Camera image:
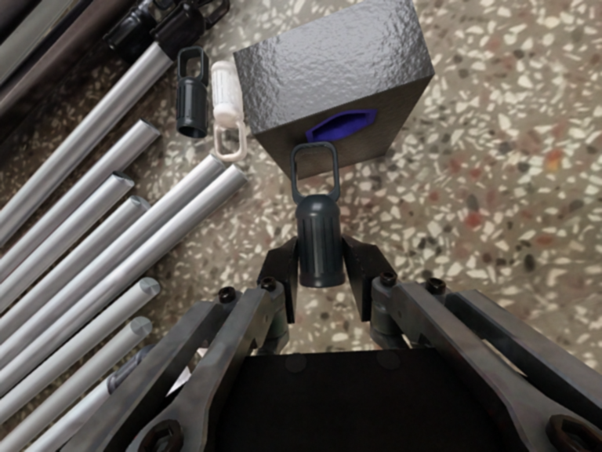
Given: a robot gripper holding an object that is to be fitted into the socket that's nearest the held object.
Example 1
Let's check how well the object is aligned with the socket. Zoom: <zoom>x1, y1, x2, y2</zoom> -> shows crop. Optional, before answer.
<zoom>170, 60, 420, 310</zoom>
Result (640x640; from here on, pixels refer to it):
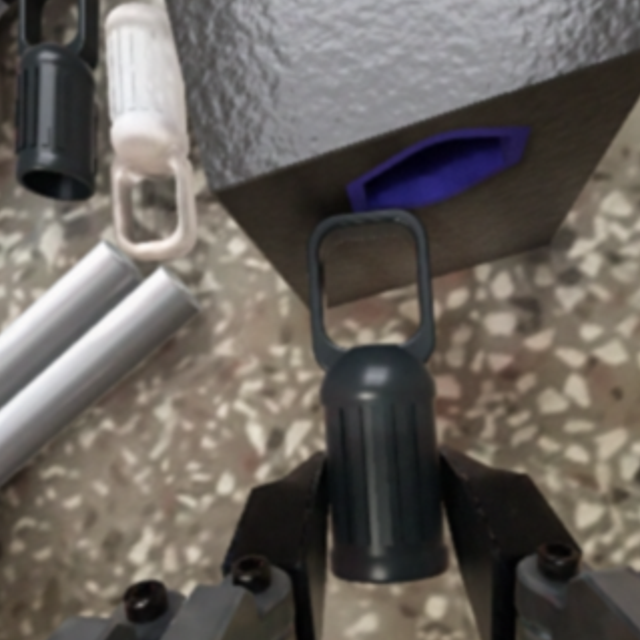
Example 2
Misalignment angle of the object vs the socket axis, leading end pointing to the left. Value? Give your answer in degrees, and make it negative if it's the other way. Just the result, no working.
-10
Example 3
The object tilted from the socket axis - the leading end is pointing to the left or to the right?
Right
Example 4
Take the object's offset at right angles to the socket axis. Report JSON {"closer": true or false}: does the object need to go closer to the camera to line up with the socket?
{"closer": true}
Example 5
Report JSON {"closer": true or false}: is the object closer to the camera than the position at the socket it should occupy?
{"closer": false}
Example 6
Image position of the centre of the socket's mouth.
(435, 173)
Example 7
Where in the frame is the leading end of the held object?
(365, 219)
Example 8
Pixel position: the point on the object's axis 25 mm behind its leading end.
(372, 324)
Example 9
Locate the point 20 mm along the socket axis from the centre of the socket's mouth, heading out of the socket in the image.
(458, 258)
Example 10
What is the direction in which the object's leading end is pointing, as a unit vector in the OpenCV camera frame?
[-0.07, -1.00, 0.04]
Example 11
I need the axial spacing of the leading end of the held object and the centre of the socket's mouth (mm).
2.5
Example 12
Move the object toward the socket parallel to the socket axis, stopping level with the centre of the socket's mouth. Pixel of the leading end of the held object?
(362, 209)
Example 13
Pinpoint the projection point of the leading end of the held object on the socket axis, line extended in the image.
(438, 183)
